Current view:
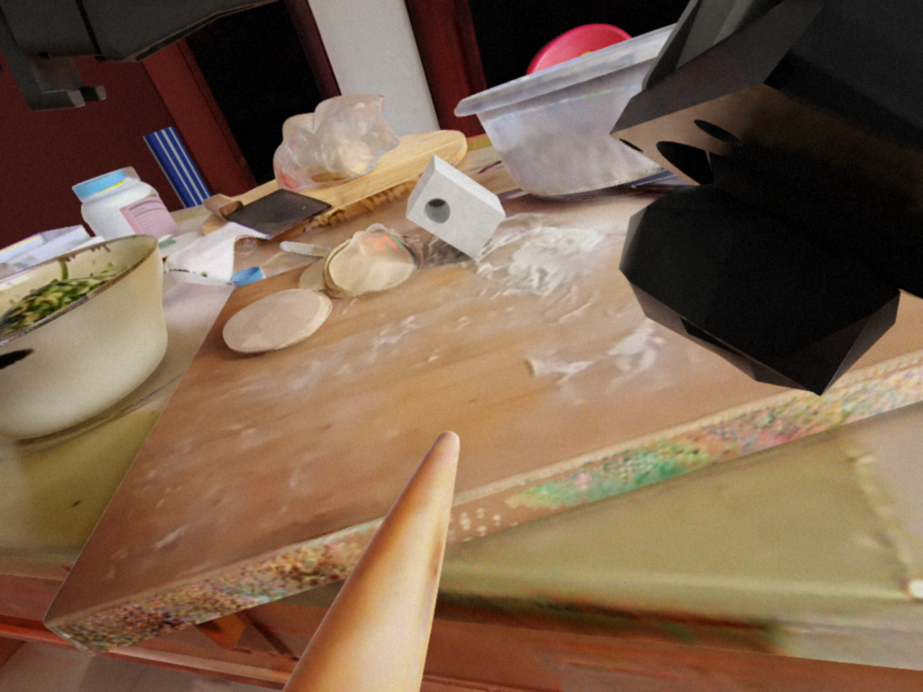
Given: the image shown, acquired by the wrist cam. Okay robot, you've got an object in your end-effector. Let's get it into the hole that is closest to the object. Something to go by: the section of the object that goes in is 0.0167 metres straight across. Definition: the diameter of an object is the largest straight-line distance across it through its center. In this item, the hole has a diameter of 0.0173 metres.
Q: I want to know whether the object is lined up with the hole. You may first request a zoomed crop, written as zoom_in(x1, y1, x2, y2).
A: zoom_in(160, 140, 660, 640)
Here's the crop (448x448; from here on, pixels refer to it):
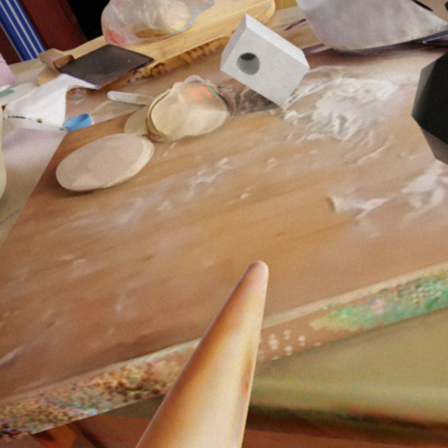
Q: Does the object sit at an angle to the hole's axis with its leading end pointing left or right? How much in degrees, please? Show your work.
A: Leading end at (260, 264)
50 mm back along its center line: (204, 413)
If it were straight, that would be at (269, 419)
The difference has a component of 65.9 px left
At about 4.48 px/mm, that's 65.9 / 4.48 = 14.7 mm
Its tail end leans asin(14.7 / 50) = 17° that way, so its leading end points right
So: right, 17 degrees
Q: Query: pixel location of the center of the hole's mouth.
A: (248, 64)
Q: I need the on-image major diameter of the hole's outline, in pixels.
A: 24 px
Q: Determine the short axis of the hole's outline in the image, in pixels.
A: 23 px
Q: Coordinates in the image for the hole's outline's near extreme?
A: (247, 52)
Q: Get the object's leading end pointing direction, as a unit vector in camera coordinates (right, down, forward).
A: [0.24, -0.52, 0.82]
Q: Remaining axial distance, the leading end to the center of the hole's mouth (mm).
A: 213.3 mm
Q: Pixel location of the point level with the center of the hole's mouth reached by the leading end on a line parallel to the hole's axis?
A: (248, 64)
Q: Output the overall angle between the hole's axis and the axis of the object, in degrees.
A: 17 degrees
